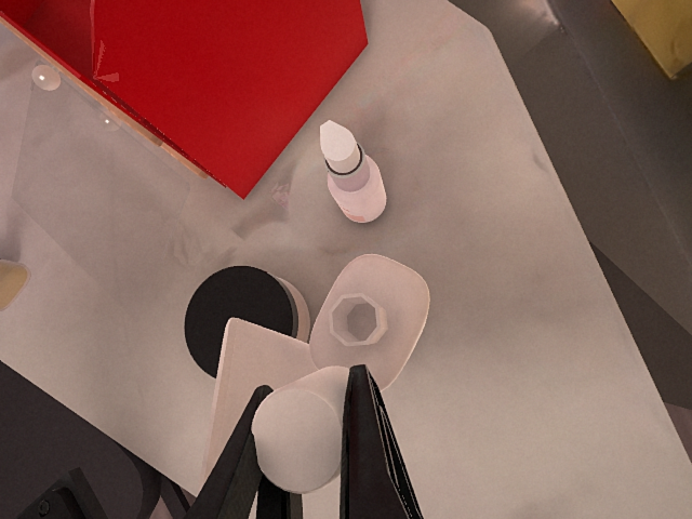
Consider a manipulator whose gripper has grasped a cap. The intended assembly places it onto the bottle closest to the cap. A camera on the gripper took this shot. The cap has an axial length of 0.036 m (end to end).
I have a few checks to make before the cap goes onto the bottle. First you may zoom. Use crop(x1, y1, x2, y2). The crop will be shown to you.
crop(80, 119, 480, 519)
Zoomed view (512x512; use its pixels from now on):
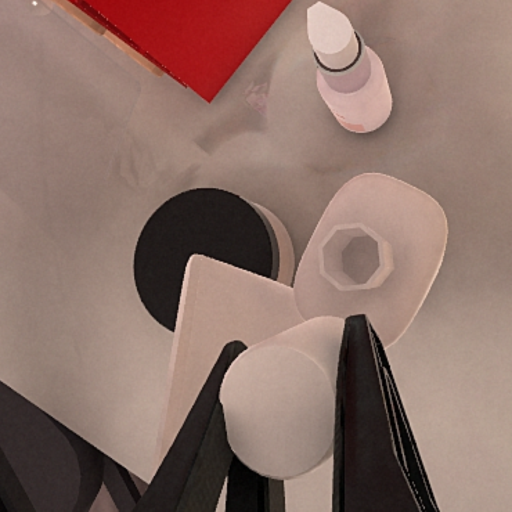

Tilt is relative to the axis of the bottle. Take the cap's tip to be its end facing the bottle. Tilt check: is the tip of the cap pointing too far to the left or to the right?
right

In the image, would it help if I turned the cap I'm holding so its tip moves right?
No

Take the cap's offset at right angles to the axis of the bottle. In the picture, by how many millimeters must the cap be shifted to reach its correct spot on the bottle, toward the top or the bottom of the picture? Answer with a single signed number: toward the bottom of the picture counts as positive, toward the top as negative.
-28.5 mm

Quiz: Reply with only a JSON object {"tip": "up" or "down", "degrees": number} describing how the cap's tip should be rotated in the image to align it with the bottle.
{"tip": "down", "degrees": 2}

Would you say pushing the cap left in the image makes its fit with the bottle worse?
Yes
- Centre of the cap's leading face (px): [328, 369]
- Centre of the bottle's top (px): [350, 256]
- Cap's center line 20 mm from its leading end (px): [303, 389]
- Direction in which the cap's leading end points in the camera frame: [0.24, 0.13, 0.96]
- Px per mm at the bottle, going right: 3.4

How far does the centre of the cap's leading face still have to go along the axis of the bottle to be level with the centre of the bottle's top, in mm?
Hard to tell from nearly end-on: about 15 to 32 mm. A side view would settle it.
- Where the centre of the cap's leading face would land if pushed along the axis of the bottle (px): [342, 357]
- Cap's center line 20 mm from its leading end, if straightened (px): [309, 385]
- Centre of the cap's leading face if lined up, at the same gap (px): [338, 254]
